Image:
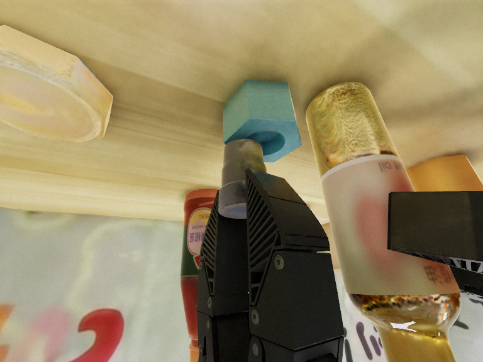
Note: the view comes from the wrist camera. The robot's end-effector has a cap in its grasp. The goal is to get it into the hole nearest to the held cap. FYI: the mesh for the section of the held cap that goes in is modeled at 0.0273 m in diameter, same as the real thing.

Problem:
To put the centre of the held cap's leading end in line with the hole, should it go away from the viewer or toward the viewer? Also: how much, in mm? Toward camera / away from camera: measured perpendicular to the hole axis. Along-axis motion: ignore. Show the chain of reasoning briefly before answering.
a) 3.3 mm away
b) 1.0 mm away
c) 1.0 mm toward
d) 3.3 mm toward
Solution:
Leading end at (242, 149), hole at (263, 144)
Gap along the axis ≈ 0.7 mm
Pushed straight in, it lands at (242, 149)
Its miss has a component of 2.8 px away from the viewer
Scale that way ≈ 0.85 px/mm
Offset = 2.8 / 0.85 = 3.3 mm
So: d
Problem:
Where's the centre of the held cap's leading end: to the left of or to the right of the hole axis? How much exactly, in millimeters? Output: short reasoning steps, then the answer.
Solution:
Leading end at (242, 149), hole at (263, 144)
Gap along the axis ≈ 0.7 mm
Pushed straight in, it lands at (242, 149)
Its miss has a component of 21.3 px to the left
Scale that way ≈ 1.47 px/mm
Offset = 21.3 / 1.47 = 14.5 mm
So: left, 14.5 mm
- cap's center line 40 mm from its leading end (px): (246, 205)
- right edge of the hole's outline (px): (285, 142)
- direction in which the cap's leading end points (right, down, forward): [-0.05, -0.91, 0.41]
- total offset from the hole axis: 14.8 mm
